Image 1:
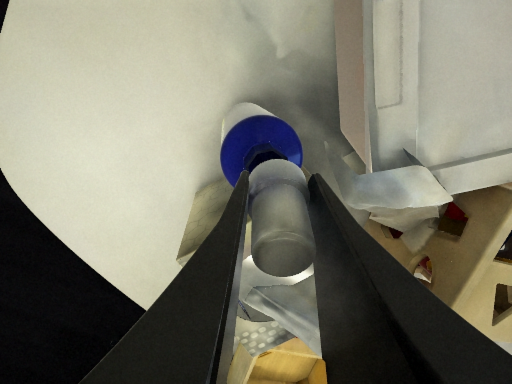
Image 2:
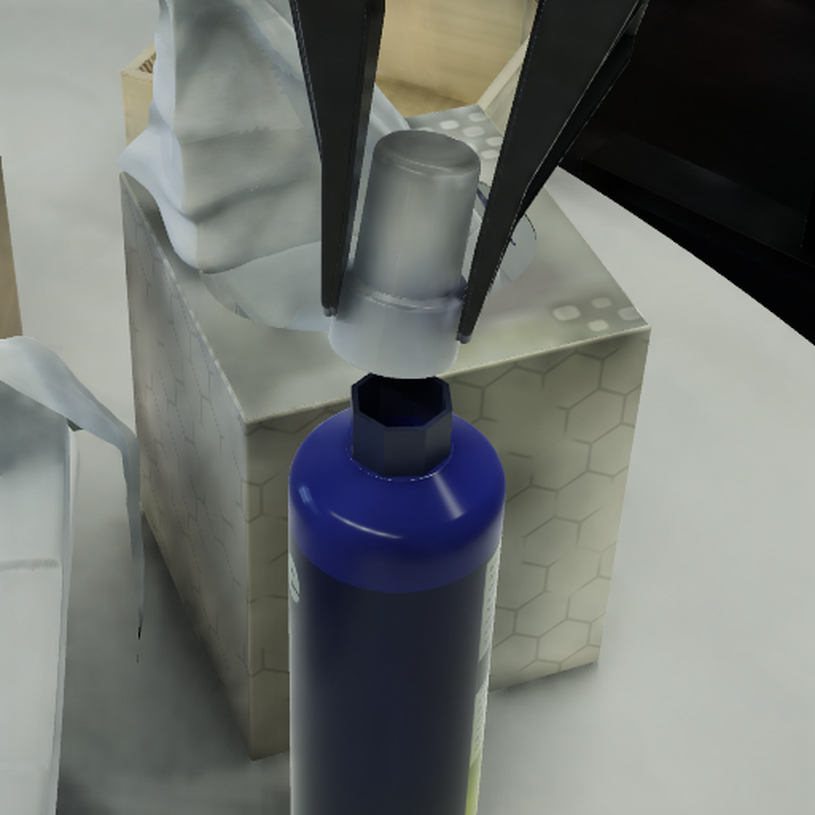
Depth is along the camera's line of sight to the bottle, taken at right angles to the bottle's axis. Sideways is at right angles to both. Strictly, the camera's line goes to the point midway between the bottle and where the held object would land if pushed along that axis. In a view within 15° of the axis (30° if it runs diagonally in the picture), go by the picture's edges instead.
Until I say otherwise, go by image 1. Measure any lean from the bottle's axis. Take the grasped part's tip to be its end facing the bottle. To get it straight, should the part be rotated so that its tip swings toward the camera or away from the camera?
Away from the camera

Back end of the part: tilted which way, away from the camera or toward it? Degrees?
Away from the camera, 7.5°

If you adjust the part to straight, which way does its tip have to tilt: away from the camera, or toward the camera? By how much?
Away from the camera, 7.5 degrees

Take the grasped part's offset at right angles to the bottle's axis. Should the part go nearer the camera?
Yes

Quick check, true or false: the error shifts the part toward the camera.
False

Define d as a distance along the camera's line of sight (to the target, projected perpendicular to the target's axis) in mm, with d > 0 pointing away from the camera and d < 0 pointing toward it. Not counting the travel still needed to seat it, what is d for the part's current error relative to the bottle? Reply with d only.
5

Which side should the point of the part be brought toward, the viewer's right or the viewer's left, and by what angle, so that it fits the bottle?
The viewer's left, 10.6°

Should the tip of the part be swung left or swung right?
It should be swung left.
